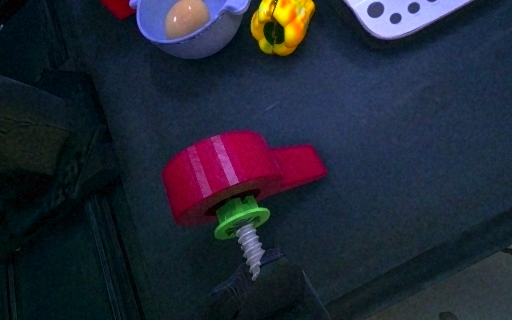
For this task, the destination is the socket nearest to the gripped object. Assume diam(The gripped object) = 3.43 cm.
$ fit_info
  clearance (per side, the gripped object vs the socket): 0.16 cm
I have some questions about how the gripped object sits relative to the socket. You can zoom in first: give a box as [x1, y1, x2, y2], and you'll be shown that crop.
[170, 160, 300, 290]
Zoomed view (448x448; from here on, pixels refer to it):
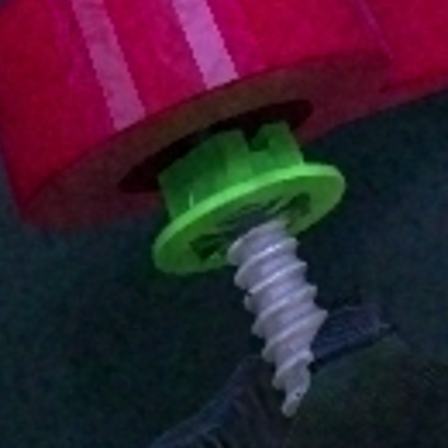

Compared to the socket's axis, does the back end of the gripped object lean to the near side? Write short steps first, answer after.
If it were straight, the gripped object would be seen about 79° from end-on
It's seen about 68° from end-on
Its back end leans 79 - 68 = 11° to the near side, so its leading end points to the far side
Final answer: yes
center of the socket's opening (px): [219, 148]
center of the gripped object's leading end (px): [227, 160]
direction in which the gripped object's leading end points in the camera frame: [-0.39, -0.77, 0.50]
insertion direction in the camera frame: [-0.40, -0.85, 0.34]
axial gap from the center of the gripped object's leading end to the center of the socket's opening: 2.9 mm
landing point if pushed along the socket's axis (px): [221, 145]
